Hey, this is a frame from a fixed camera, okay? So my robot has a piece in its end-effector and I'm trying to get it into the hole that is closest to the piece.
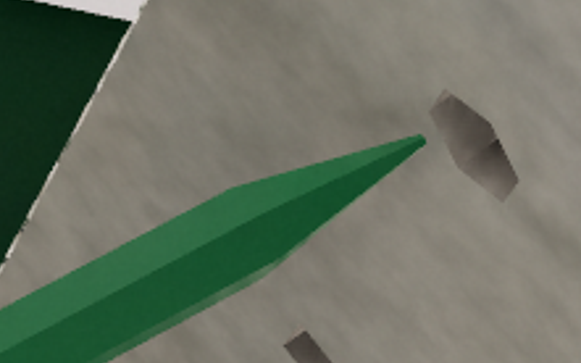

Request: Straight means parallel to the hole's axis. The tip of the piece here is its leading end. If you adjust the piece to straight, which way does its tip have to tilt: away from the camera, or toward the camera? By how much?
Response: Toward the camera, 9 degrees
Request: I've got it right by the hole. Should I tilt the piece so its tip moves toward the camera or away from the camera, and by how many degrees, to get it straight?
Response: Tip toward the camera, 9°
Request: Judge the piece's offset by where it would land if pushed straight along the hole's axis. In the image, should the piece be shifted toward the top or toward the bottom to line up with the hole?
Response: Toward the bottom
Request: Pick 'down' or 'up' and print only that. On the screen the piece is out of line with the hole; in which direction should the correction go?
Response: down
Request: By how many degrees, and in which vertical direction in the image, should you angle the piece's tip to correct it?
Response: 6° up
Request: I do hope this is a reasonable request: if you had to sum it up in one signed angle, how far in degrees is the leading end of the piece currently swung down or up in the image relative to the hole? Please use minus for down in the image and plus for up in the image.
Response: -6°
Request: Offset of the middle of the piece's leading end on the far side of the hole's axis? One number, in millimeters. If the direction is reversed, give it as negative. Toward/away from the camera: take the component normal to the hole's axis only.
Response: 2.3
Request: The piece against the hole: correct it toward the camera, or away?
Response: toward the camera
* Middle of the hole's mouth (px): [473, 145]
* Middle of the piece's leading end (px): [422, 140]
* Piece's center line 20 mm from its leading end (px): [214, 250]
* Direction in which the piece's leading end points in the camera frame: [0.73, -0.42, 0.55]
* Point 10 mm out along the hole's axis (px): [371, 219]
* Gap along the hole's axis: 2.1 mm
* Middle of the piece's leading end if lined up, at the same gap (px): [452, 161]
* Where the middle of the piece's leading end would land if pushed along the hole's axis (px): [443, 124]
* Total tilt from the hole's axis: 11°
